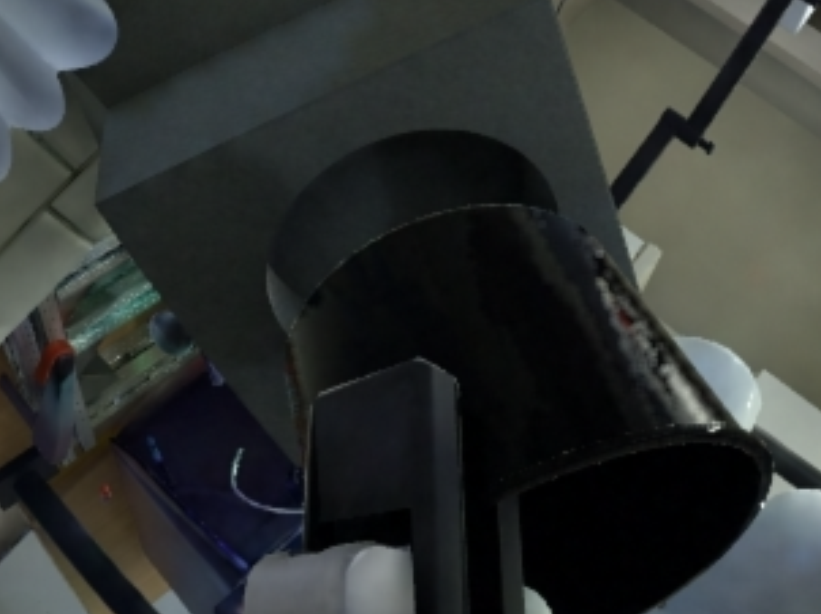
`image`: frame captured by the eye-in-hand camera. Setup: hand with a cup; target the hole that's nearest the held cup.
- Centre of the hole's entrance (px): (419, 264)
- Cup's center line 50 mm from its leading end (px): (543, 531)
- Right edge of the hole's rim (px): (556, 202)
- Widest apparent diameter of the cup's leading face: 331 px
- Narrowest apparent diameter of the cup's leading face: 213 px
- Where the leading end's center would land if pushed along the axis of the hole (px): (410, 240)
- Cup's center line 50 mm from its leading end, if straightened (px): (540, 518)
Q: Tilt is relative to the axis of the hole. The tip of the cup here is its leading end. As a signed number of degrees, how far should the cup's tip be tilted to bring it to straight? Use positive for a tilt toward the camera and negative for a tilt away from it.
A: -5°
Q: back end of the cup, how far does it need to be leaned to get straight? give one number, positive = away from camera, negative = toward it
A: -5°
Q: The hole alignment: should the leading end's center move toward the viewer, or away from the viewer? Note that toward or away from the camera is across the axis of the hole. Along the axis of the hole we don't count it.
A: Away
